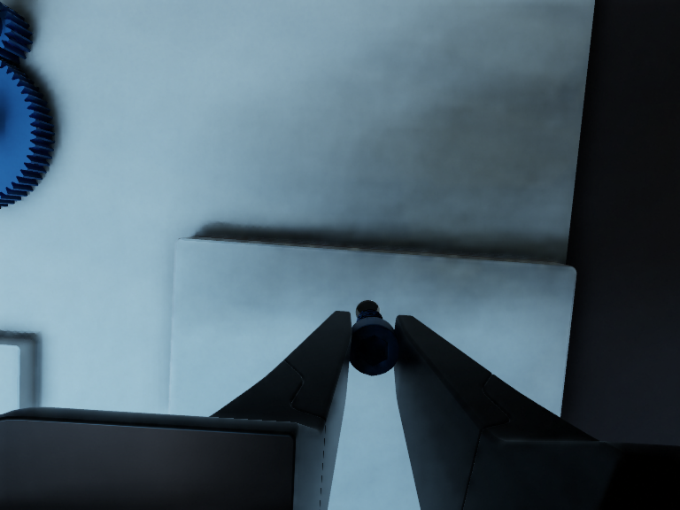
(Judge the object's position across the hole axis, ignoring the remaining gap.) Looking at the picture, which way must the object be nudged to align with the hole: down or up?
Down
